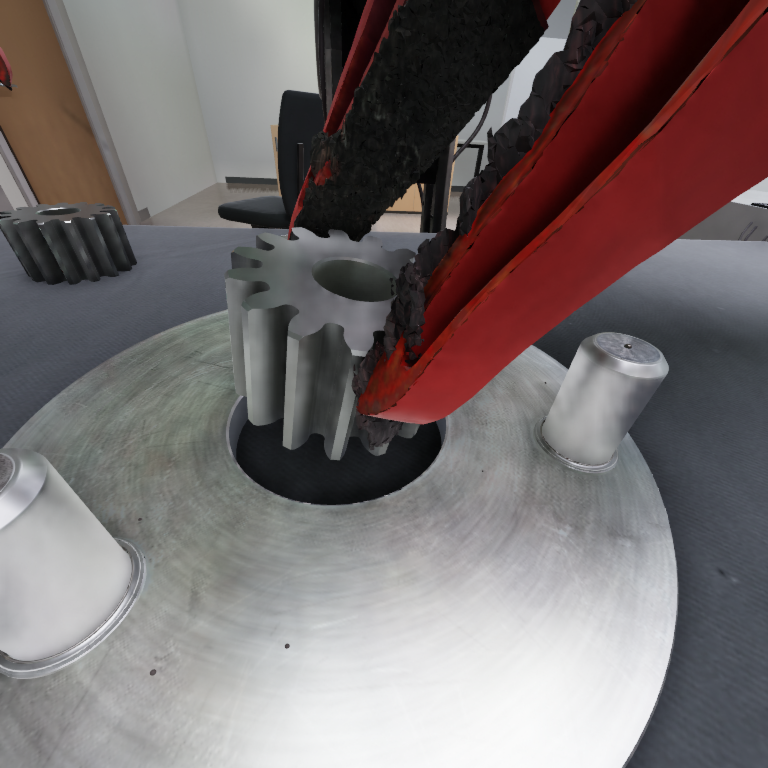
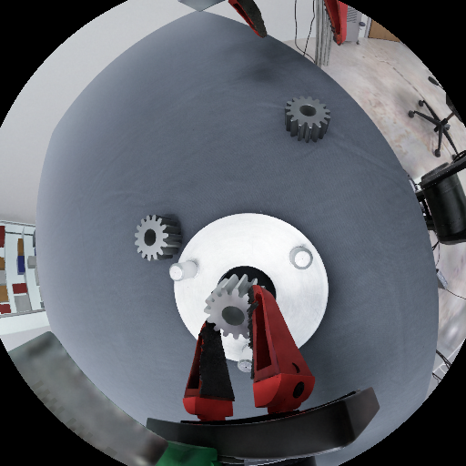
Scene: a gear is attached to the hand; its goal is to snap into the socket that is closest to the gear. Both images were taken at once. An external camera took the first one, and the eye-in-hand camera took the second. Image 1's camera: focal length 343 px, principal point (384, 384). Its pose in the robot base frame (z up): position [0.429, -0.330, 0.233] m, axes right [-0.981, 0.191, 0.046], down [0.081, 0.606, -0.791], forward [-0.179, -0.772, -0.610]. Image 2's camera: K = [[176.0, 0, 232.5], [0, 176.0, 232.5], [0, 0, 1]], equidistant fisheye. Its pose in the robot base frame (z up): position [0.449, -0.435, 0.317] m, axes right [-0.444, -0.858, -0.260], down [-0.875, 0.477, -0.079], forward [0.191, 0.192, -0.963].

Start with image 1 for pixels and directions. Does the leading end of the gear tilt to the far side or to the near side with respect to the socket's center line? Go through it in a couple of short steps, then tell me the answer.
If it were straight, the gear would be seen about 53° from end-on
It's seen about 47° from end-on
Its back end leans 53 - 47 = 6° to the near side, so its leading end points to the far side
So: Far side
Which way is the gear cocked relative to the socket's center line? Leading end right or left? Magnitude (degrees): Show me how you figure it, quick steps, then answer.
Leading end at (337, 380)
20 mm back along its center line: (352, 303)
If it were straight, that would be at (334, 296)
The difference has a component of 17.7 px right
At about 5.37 px/mm, that's 17.7 / 5.37 = 3.3 mm
Its back end leans asin(3.3 / 20) = 9° that way, so its leading end points left
So: Left, 9°
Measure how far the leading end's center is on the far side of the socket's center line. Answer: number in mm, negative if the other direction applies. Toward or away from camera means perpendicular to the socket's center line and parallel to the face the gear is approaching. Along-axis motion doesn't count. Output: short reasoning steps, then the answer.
Image 1: leading end at (337, 380), socket at (341, 410)
Image 2: leading end at (242, 298), socket at (245, 296)
Let g be the gap along the axis, d the offset away from image 1's camera, and s the offset to the right in image 1
s ≈ -0.4 mm
In image 1 it looks 6.7 mm out along the axis: 0.74 g + 0.67 d = 6.7
In image 2 it looks 2.9 mm out along the axis: 0.33 g - 0.8 d + 0.51 s = 2.9
Solving: g = 9.1 mm, d = -0.1 mm
So: -0.1
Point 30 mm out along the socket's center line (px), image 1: (336, 291)
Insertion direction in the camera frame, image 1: [-0.05, 0.79, 0.61]
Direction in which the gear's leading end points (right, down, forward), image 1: [-0.22, 0.71, 0.67]
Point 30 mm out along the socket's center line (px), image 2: (236, 307)
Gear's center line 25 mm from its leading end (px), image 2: (233, 315)
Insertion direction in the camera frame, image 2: [0.26, 0.08, 0.96]
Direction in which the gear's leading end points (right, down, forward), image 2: [0.29, -0.12, 0.95]
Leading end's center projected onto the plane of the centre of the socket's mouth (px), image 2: (244, 295)
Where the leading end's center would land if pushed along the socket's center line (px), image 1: (339, 410)
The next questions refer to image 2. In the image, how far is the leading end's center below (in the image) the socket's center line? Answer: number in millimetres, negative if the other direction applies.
-0.3
